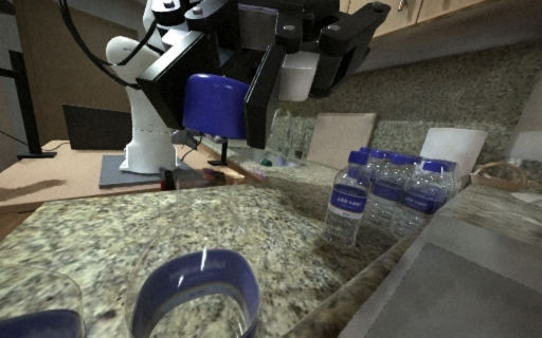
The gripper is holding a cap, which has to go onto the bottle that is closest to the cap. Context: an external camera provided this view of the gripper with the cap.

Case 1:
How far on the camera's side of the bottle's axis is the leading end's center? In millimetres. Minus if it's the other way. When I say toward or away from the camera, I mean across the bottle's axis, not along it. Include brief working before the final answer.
Leading end at (222, 132), bottle at (208, 180)
Gap along the axis ≈ 22.1 mm
Pushed straight on, it lands at (219, 179)
Its miss has a component of 0.8 px away from the camera
Scale that way ≈ 0.71 px/mm
Offset = 0.8 / 0.71 = 1.1 mm
Answer: -1.1
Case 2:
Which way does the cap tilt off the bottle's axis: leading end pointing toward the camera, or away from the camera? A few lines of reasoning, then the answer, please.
If it were straight, the cap would be seen about 86° from end-on
It's seen about 85° from end-on
Its rear end leans 86 - 85 = 1° toward the camera, so its leading end points away from the camera
Answer: Away
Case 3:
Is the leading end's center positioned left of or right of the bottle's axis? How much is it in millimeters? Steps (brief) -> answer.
Leading end at (222, 132), bottle at (208, 180)
Gap along the axis ≈ 22.1 mm
Pushed straight on, it lands at (219, 179)
Its miss has a component of 10.5 px right
Scale that way ≈ 2.26 px/mm
Offset = 10.5 / 2.26 = 4.6 mm
Answer: 4.6 mm right
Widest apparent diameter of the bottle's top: 60 px
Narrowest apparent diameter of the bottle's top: 19 px
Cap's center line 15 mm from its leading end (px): (226, 96)
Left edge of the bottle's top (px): (177, 179)
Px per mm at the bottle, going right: 2.3
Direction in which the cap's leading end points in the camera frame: [-0.19, 0.95, 0.25]
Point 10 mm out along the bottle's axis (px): (209, 159)
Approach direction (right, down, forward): [-0.14, 0.96, 0.24]
